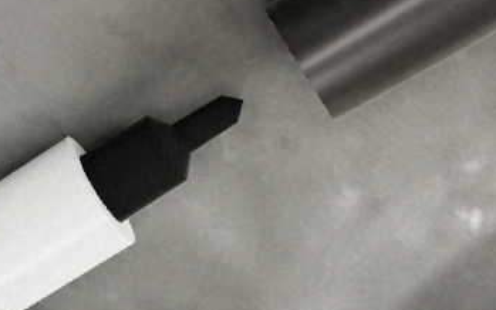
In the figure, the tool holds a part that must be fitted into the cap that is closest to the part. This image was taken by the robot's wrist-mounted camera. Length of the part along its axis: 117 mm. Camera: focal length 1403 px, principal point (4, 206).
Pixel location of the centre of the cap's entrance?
(298, 64)
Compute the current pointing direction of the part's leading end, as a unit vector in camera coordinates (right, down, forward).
[0.82, -0.52, -0.21]
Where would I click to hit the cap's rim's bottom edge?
(322, 102)
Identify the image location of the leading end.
(243, 99)
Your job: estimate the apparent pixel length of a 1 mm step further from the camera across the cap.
0.0
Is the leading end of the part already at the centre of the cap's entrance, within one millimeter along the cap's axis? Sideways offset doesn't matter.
no
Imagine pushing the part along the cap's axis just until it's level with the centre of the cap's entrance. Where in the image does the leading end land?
(299, 65)
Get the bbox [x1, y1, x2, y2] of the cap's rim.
[275, 27, 321, 101]
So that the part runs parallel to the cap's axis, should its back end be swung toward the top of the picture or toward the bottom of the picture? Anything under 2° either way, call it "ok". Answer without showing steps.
ok
